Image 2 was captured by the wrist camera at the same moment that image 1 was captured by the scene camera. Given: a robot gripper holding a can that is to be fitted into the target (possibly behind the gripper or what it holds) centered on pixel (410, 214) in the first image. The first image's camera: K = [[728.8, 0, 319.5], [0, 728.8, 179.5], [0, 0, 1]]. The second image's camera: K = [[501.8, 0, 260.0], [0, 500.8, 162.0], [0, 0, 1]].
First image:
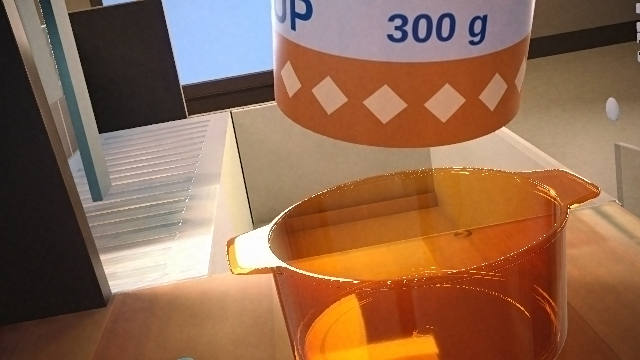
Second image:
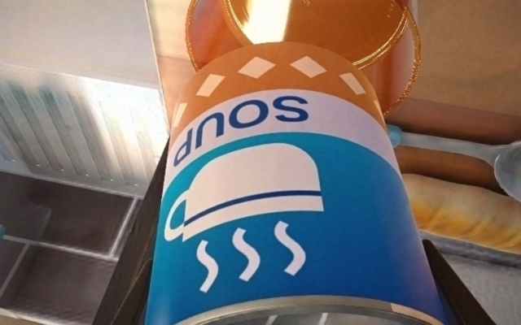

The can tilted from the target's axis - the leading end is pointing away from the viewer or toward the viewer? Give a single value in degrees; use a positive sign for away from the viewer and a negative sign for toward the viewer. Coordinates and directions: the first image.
13
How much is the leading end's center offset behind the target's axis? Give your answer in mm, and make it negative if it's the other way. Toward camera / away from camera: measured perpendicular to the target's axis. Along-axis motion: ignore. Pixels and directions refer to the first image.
1.1
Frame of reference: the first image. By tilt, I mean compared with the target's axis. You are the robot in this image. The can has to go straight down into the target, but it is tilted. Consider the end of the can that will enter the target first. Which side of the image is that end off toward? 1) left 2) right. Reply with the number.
1
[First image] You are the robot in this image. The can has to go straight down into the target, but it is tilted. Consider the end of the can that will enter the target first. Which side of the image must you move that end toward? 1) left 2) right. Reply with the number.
2
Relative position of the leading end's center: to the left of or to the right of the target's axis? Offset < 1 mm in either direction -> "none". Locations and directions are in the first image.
none
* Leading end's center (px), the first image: (395,92)
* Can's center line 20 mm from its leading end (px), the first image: (399,19)
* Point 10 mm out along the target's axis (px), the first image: (405,181)
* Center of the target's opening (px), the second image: (297,59)
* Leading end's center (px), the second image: (276,129)
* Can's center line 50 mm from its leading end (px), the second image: (287,265)
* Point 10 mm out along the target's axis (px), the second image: (293,78)
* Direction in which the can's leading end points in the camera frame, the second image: [-0.03, -0.72, 0.70]
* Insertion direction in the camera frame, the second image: [0.21, -0.78, 0.59]
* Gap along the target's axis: 34.9 mm
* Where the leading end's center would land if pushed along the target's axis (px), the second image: (295,58)
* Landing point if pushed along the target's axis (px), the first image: (411,213)
